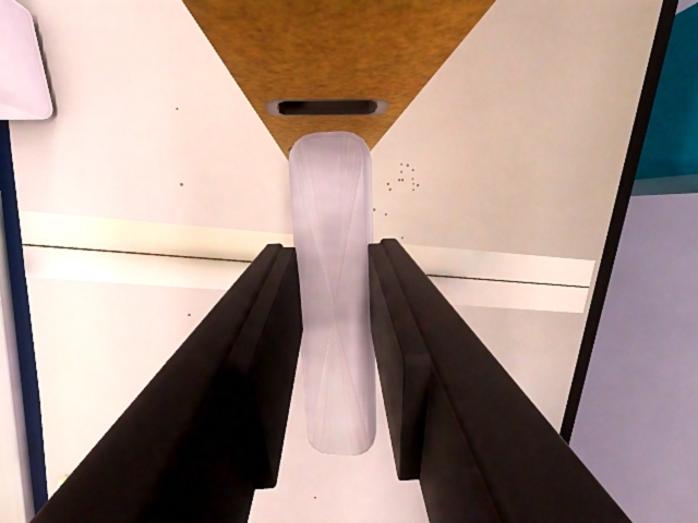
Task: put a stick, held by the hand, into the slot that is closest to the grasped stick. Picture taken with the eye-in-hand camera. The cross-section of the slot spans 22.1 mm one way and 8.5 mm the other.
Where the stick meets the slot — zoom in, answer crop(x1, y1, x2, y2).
crop(100, 20, 520, 440)
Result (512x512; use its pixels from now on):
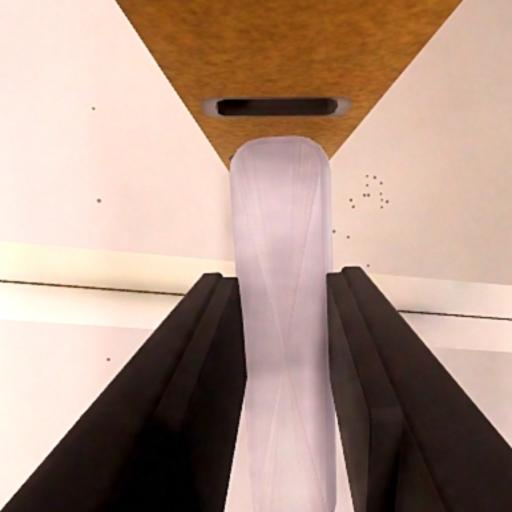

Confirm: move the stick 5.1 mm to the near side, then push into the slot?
Not yet. Twist the stick 11 degrees clockwise, as seen from its rear end. Then make that move, and guide it straight in.

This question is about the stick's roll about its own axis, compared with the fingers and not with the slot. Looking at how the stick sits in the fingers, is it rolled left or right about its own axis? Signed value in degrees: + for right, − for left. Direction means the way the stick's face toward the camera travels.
-7

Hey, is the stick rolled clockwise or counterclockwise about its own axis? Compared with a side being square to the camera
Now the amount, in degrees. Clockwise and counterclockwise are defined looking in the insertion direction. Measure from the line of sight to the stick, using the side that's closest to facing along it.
counterclockwise, 8 degrees

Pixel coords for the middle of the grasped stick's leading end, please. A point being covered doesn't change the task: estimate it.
[278, 137]

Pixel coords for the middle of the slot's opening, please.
[277, 107]

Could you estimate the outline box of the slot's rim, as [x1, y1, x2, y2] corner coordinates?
[215, 98, 337, 116]

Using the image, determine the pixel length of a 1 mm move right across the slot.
5.5

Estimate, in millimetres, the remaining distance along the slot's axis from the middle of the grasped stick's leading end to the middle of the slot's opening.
3.8 mm

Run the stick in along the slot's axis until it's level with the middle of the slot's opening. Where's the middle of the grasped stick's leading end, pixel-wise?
[277, 116]
